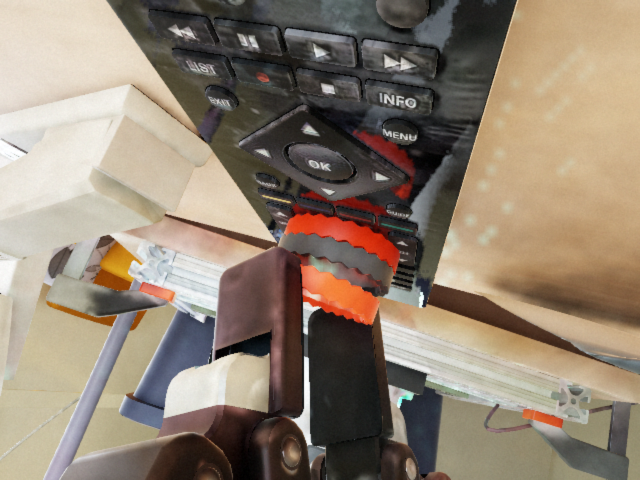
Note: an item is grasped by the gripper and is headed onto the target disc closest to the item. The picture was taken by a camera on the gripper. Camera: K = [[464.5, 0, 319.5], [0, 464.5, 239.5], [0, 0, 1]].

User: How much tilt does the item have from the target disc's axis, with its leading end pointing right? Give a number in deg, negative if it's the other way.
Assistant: 4
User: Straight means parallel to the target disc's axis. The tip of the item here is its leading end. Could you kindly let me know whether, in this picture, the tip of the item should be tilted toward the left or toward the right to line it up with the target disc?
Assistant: The tip should be tilted toward the left.
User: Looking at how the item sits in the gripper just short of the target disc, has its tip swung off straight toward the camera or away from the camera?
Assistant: Its tip has swung 4° toward the camera.
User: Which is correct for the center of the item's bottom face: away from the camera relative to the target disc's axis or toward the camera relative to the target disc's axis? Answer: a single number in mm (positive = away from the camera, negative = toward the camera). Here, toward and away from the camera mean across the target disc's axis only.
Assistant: -5.0
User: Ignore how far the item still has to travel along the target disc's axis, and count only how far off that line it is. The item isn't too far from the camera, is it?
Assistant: No, it isn't.
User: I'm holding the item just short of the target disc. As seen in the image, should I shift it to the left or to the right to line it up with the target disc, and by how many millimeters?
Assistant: To the right, 2.0 mm
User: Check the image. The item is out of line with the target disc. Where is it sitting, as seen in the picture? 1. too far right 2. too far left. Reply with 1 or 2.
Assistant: 2
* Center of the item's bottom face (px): [321, 279]
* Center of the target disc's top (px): [330, 277]
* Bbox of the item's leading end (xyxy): [264, 253, 380, 302]
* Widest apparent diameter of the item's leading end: 125 px
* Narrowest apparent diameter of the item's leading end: 17 px
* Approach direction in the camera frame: [0.30, -0.91, 0.28]
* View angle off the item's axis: 82°
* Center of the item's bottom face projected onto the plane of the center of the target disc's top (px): [324, 270]
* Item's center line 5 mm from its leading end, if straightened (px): [315, 296]
